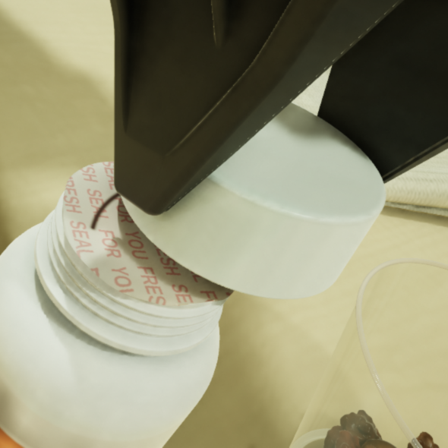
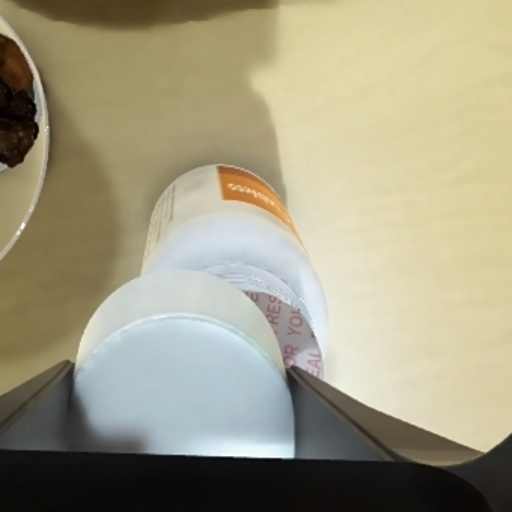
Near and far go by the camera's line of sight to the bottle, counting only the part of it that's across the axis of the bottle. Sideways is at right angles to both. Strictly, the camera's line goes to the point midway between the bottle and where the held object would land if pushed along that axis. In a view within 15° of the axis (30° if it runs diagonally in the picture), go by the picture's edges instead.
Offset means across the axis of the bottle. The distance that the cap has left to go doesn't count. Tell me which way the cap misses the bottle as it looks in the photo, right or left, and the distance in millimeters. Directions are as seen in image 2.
Left, 12.7 millimeters

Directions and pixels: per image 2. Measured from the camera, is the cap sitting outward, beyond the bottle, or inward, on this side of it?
Inward

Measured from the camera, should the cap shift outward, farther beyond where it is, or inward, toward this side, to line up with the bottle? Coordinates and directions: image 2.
Outward

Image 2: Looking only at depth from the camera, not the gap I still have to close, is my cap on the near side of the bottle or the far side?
It's on the near side.

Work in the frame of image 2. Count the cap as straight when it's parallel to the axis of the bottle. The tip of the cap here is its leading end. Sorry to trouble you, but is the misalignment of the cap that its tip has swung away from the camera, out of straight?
No

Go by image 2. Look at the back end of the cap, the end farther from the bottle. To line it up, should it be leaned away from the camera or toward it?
Toward it

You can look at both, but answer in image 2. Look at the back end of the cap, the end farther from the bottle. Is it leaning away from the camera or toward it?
Away
